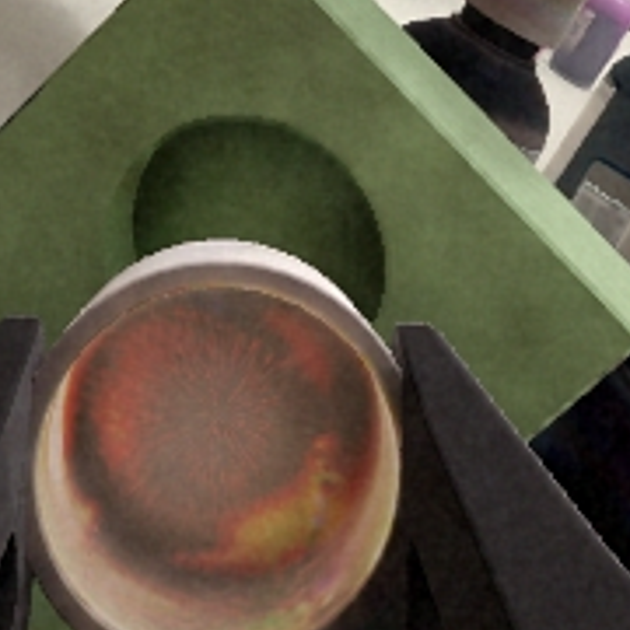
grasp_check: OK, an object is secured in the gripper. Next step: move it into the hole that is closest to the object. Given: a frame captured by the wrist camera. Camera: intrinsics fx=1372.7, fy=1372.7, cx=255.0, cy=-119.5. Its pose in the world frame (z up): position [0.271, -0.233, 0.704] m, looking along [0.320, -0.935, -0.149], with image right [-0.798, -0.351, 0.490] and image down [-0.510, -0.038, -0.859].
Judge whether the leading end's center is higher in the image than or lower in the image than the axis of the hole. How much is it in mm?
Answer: Lower, 2.1 mm
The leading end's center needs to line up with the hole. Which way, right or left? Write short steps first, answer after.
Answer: Leading end at [219, 409], hole at [240, 259]
Gap along the axis ≈ 33.0 mm
Pushed straight in, it lands at [304, 284]
Its miss has a component of 63.8 px right
Scale that way ≈ 9.2 px/mm
Offset = 63.8 / 9.2 = 6.9 mm
Answer: Left
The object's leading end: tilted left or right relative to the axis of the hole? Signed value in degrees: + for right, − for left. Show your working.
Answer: Leading end at [219, 409]
10 mm back along its center line: [218, 447]
If it were straight, that would be at [183, 463]
The difference has a component of 34.3 px right
At about 12.89 px/mm, that's 34.3 / 12.89 = 2.7 mm
Its rear end leans asin(2.7 / 10) = 16° that way, so its leading end points left
Answer: -16
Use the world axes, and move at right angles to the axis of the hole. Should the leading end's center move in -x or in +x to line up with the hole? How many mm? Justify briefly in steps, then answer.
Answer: Move right ≈ -6.9 mm, along [-0.86, -0.11, 0.51]
Move down in the image ≈ -2.1 mm, along [-0.50, -0.06, -0.86]
x: -6.9 × -0.86 + -2.1 × -0.5 = 7.0 mm
Answer: +x, 7.0 mm
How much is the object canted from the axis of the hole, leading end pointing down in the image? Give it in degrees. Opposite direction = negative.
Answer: 7
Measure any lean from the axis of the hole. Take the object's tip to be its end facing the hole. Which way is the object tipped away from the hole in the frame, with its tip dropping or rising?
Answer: dropping
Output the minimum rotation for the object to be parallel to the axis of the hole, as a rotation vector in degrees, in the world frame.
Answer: [-14, -2, -10]
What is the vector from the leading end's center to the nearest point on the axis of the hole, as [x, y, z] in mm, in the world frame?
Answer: [7.0, 0.9, -1.6]
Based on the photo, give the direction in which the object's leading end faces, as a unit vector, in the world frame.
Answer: [0.29, -0.93, -0.25]
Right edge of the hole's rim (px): [385, 270]
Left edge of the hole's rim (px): [103, 248]
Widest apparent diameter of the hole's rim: 297 px
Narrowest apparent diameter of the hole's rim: 273 px
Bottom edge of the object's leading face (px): [219, 586]
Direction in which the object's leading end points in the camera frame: [-0.02, 0.10, 0.99]
